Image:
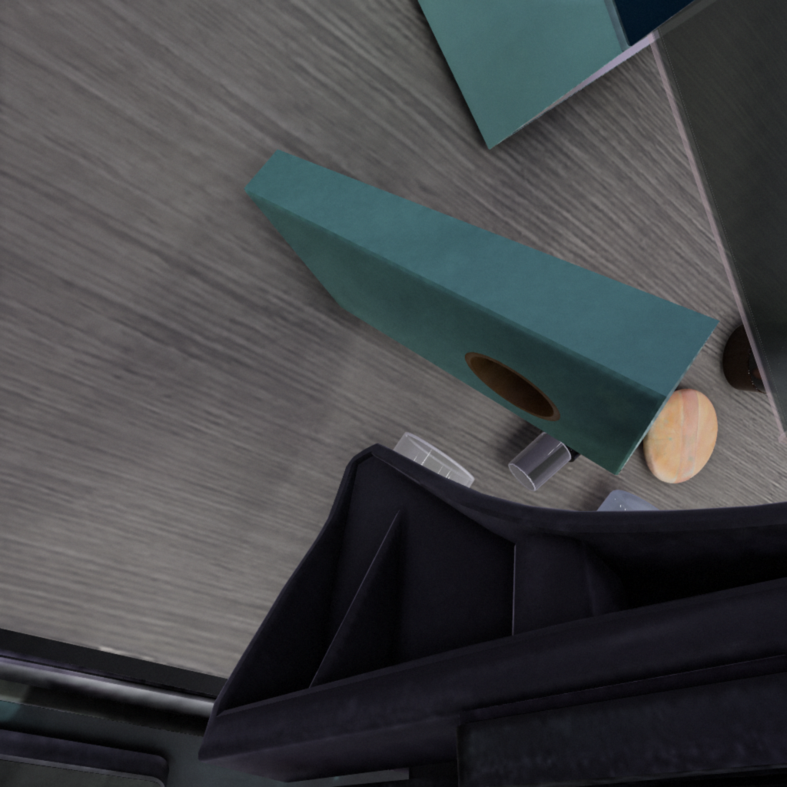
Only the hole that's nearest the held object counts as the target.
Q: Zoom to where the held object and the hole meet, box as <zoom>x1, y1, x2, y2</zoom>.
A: <zoom>330, 310, 570, 550</zoom>
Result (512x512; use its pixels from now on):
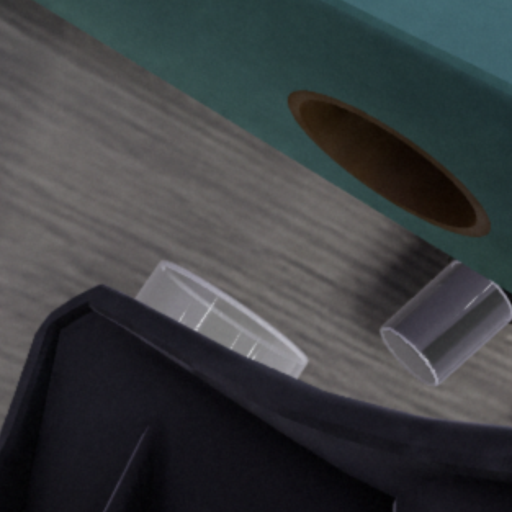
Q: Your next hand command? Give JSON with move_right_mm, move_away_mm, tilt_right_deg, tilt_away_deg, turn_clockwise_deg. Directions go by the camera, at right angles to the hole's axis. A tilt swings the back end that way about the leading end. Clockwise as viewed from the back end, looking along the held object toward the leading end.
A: {"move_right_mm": 4.8, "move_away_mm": -9.0, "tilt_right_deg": -3, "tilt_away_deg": 4, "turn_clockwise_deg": 0}
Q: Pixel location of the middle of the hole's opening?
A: (384, 165)
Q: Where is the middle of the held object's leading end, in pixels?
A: (233, 310)
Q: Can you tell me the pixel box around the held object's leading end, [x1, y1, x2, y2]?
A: [161, 259, 309, 361]
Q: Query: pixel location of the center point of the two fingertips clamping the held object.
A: (183, 341)
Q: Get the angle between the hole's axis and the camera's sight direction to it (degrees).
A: 75.1°
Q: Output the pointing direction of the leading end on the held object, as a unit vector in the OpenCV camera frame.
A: [0.57, -0.80, 0.16]
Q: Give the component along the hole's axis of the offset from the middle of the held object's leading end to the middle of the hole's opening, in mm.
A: 28.4 mm
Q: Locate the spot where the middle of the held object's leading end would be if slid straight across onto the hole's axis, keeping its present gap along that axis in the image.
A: (262, 328)
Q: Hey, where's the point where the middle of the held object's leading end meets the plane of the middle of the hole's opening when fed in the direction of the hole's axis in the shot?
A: (347, 158)
